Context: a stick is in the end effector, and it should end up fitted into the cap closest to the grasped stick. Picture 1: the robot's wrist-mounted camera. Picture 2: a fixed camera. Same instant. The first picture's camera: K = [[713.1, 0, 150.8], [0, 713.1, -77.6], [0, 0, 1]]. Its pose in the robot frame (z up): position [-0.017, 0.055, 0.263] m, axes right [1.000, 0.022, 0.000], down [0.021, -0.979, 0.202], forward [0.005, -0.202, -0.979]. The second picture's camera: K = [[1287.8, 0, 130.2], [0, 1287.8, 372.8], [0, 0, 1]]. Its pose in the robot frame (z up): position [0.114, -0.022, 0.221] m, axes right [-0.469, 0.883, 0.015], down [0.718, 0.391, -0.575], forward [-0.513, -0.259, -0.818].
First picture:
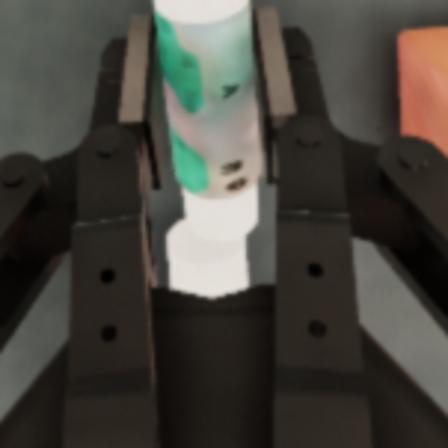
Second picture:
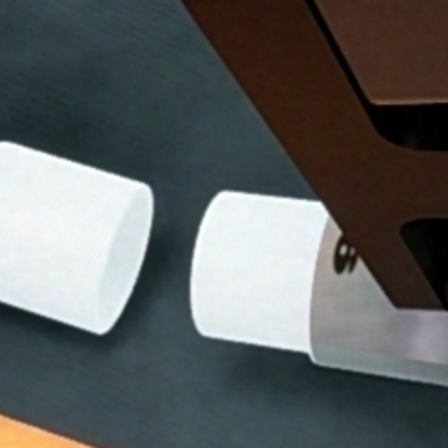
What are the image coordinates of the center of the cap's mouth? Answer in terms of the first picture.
[205, 237]
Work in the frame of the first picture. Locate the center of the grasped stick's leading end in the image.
[221, 213]
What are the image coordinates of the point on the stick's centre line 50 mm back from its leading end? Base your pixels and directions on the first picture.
[207, 65]
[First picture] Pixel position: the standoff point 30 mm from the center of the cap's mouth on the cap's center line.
[198, 146]
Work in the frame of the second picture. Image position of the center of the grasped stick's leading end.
[215, 264]
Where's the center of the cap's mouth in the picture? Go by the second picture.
[124, 260]
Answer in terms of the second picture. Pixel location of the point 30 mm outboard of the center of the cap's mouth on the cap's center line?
[314, 321]
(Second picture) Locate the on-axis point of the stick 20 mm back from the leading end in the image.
[356, 283]
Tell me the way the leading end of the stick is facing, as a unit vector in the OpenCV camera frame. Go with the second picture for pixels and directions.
[-0.92, -0.16, 0.36]
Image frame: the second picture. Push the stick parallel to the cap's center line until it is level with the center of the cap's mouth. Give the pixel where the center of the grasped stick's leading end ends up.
[113, 231]
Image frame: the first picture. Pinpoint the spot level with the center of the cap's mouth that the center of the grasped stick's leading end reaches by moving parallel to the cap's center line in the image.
[225, 261]
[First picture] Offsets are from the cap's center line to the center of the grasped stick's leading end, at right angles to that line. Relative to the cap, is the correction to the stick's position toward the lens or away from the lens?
Away from the lens
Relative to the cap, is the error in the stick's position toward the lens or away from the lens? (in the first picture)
Toward the lens
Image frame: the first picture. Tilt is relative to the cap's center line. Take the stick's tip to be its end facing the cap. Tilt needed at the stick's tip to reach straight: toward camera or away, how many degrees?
Toward, 12.5°
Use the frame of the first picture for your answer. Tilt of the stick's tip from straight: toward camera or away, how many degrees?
Away, 12.5°
